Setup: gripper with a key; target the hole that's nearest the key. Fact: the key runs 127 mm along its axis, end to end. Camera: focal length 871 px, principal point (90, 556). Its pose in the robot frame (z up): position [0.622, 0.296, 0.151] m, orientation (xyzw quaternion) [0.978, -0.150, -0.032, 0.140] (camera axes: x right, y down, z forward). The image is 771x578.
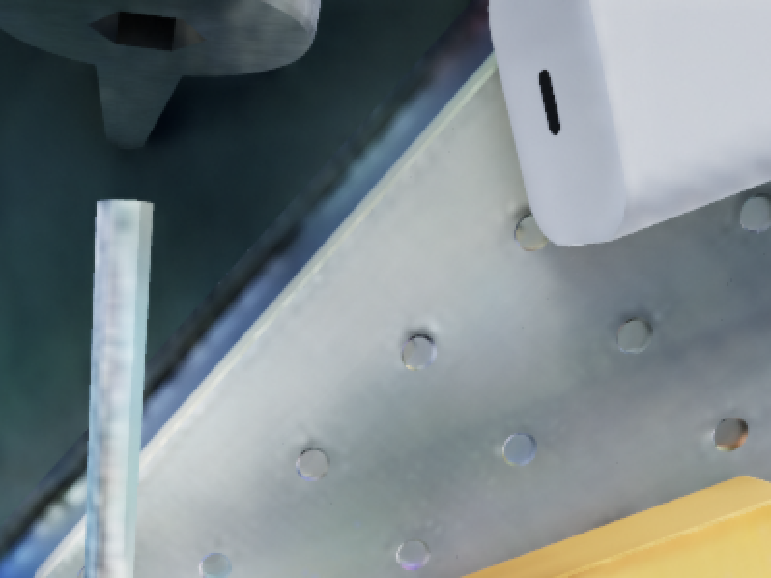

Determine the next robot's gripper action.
Tilt the key's back end 4 deg left, pivoting on its leading end. Then guide it straight in.

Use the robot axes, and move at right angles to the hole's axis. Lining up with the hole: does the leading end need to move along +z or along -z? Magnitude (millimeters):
0.4 mm +z

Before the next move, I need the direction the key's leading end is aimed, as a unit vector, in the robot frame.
[0.34, 0.94, 0.03]

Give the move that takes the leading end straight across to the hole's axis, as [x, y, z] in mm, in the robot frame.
[0.2, -0.1, 0.4]
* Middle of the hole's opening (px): (147, 32)
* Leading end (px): (125, 202)
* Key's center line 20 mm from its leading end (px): (115, 404)
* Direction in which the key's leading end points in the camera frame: [0.04, -0.95, -0.32]
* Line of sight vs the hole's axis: 75 deg
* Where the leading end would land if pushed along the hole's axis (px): (144, 33)
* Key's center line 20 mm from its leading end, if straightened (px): (101, 403)
